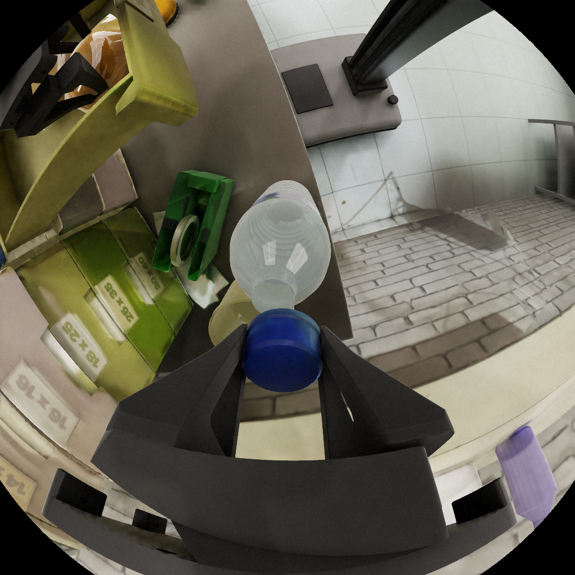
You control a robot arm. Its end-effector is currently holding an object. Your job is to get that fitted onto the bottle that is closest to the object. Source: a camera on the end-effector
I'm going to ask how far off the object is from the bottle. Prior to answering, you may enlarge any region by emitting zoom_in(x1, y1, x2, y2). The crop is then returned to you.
zoom_in(220, 240, 360, 380)
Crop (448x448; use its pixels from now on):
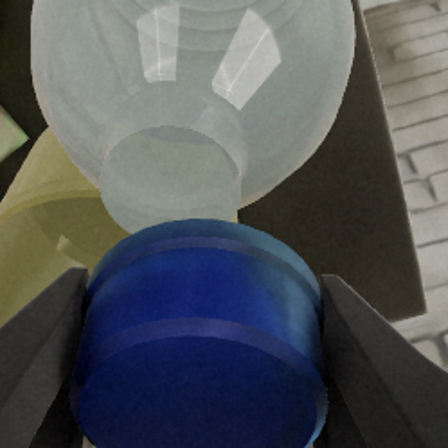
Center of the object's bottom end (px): (203, 316)
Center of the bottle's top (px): (170, 189)
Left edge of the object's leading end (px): (83, 304)
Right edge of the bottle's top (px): (242, 196)
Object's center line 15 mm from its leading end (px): (198, 391)
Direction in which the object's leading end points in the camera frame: [0.02, -0.50, 0.87]
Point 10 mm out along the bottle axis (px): (165, 221)
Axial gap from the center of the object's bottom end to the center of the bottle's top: 33 mm
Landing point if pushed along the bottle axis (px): (210, 195)
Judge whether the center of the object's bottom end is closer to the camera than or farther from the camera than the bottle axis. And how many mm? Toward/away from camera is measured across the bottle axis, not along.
0 mm
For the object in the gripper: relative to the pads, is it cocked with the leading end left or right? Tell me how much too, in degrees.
1 deg right
